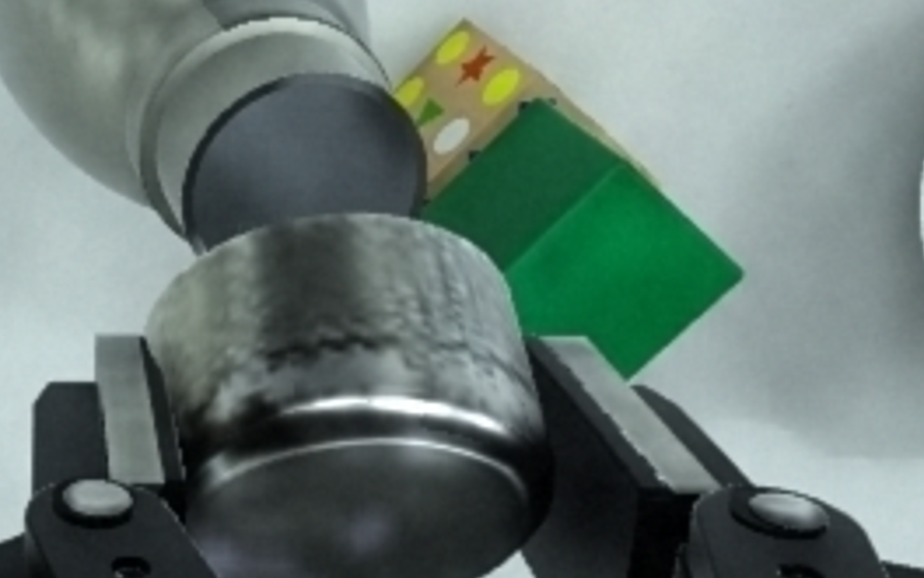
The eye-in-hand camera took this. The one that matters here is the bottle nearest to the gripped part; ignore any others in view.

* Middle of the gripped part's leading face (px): (321, 325)

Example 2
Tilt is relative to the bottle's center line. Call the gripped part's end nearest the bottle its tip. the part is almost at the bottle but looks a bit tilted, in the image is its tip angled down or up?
its tip is angled up.

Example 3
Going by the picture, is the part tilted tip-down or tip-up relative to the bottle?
tip-up
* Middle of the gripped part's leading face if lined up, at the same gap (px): (384, 298)
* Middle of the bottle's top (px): (304, 192)
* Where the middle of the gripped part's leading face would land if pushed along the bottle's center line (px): (251, 215)

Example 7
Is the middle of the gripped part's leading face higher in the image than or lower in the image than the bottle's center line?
Lower

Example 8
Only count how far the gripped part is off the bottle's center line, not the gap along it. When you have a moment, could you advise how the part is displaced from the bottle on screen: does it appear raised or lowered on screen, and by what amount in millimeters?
Lowered, 3.1 mm

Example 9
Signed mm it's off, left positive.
6.7 mm

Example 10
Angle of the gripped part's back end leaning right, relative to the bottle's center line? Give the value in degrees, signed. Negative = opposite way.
-5.1

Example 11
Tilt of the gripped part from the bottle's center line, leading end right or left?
Right
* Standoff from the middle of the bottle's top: 31.5 mm
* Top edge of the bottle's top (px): (318, 70)
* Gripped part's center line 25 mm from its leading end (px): (353, 521)
